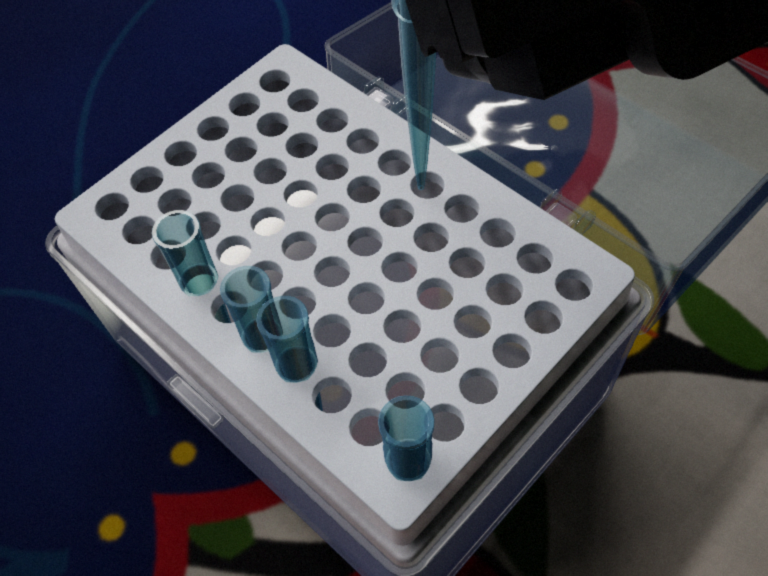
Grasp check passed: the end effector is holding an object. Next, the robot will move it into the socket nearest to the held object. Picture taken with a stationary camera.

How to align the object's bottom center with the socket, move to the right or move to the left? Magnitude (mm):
Right, 1.6 mm

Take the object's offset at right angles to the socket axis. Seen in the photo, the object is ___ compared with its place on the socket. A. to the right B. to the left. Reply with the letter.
B

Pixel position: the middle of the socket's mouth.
[427, 184]

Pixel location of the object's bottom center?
[421, 187]

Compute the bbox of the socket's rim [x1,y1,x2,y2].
[411, 171, 444, 198]

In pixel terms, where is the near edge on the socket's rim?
[428, 198]

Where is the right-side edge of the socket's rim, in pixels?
[444, 184]

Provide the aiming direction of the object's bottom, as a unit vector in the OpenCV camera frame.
[0.05, 0.52, 0.85]

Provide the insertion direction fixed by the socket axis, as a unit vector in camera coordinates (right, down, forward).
[0.05, 0.53, 0.85]

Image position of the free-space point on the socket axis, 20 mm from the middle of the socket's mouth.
[426, 126]

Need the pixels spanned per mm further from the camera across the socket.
3.4

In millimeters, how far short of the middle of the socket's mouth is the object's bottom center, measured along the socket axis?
2.3 mm

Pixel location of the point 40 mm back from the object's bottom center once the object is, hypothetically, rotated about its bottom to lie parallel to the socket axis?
[417, 56]

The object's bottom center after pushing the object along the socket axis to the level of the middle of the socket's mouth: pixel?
[421, 194]

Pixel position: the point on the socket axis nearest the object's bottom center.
[427, 178]
